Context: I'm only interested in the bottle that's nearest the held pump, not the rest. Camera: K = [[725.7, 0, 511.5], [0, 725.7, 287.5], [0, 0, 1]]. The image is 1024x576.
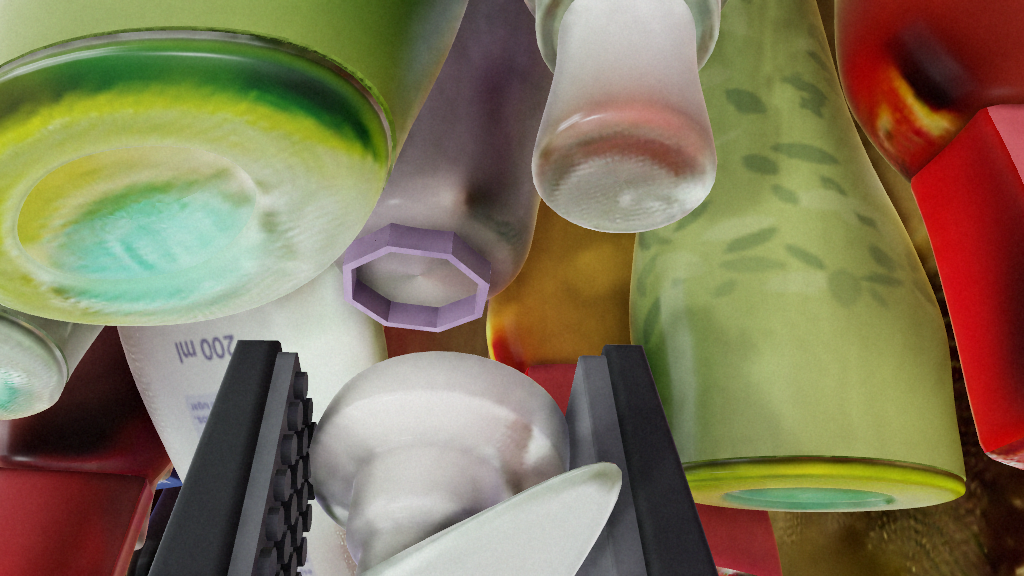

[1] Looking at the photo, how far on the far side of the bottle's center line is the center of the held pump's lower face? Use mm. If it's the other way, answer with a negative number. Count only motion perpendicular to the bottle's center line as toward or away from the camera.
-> -18
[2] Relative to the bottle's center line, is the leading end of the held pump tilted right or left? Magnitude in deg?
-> Right, 1.2°
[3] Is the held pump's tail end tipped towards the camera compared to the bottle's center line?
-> Yes
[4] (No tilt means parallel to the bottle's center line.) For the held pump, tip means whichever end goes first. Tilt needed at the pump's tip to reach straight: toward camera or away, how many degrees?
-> Toward, 20.2°
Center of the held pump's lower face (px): (447, 439)
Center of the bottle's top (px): (414, 292)
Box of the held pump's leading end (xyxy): [324, 345, 569, 517]
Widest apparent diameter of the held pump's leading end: 247 px
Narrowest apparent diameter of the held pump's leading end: 170 px
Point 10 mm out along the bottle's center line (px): (407, 342)
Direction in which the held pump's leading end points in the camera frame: [0.01, -0.58, 0.82]
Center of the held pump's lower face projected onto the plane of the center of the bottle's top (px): (467, 232)
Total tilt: 20.2°
